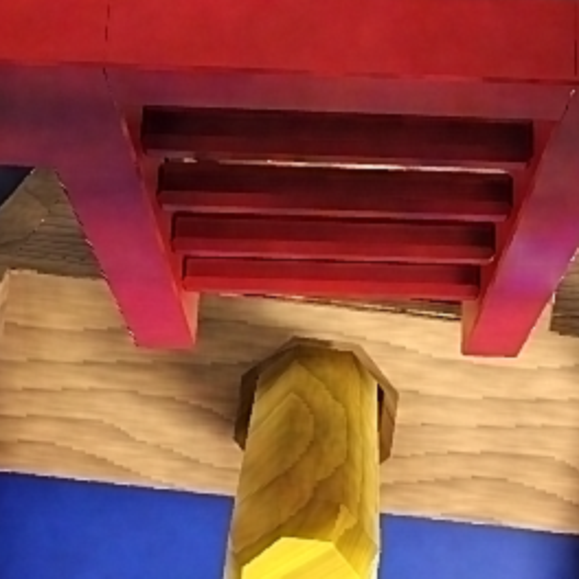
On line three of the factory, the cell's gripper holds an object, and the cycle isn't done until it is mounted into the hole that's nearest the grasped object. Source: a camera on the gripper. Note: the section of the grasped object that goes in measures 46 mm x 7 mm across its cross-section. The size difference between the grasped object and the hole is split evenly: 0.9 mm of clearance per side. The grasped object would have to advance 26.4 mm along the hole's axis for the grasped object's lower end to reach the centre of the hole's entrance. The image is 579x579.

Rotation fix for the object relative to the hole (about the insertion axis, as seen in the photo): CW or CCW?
CW
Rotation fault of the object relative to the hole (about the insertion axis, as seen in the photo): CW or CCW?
CCW
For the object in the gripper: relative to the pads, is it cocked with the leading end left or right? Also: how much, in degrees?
Left, 1°
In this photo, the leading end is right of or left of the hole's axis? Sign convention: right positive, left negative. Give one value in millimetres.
0
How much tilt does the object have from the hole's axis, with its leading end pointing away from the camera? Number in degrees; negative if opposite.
+30
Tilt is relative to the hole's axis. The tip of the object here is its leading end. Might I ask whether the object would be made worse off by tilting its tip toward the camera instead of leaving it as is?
No
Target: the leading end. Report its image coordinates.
(329, 332)
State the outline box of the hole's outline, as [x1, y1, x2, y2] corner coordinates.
[154, 217, 514, 325]
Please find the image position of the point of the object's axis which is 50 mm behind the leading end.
(334, 224)
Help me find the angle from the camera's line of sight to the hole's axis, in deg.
16°
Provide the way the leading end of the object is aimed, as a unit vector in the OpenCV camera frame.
[-0.08, 0.42, 0.91]
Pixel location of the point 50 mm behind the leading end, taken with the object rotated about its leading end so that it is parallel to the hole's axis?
(317, 499)
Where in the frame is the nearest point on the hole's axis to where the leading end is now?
(332, 331)
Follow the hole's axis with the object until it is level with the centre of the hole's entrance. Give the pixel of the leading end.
(333, 272)
